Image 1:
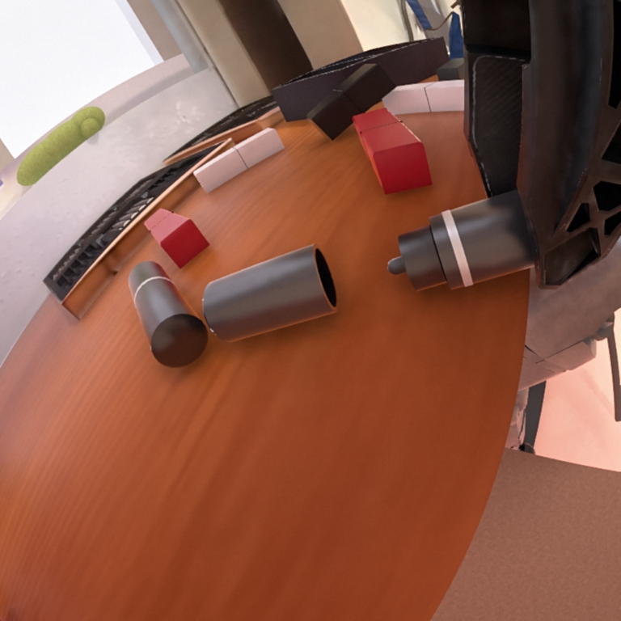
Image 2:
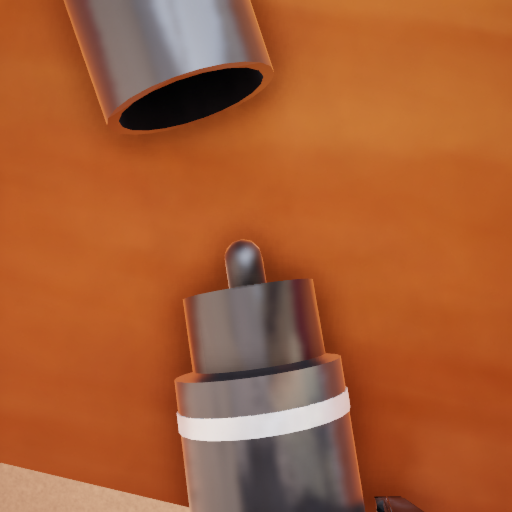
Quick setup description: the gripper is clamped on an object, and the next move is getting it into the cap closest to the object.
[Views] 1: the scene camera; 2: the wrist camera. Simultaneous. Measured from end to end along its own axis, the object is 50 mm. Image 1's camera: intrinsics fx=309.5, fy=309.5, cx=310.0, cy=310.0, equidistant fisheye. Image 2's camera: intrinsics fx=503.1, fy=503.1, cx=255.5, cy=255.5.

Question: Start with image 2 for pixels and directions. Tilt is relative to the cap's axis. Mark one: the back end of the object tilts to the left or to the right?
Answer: left
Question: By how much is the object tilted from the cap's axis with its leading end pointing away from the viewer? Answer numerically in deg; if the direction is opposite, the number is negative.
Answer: 9
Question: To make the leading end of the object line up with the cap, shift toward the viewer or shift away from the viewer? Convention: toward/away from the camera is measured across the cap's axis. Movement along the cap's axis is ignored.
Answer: toward
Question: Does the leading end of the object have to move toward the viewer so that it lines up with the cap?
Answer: yes
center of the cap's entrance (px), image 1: [326, 277]
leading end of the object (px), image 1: [387, 269]
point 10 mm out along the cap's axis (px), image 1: [358, 267]
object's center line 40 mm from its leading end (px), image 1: [519, 229]
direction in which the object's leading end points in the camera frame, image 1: [-0.83, 0.24, 0.50]
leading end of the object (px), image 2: [240, 239]
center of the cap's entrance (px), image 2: [192, 101]
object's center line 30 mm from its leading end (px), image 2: [273, 478]
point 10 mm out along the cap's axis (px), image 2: [219, 179]
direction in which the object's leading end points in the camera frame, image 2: [-0.14, -0.98, 0.12]
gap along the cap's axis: 17.8 mm
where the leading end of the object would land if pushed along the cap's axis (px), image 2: [196, 109]
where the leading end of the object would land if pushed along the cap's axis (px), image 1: [330, 286]
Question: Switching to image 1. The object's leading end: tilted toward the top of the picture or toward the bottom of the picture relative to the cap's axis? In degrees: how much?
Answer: down, 1°
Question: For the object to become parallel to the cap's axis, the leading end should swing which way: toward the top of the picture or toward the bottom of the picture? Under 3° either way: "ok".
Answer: ok
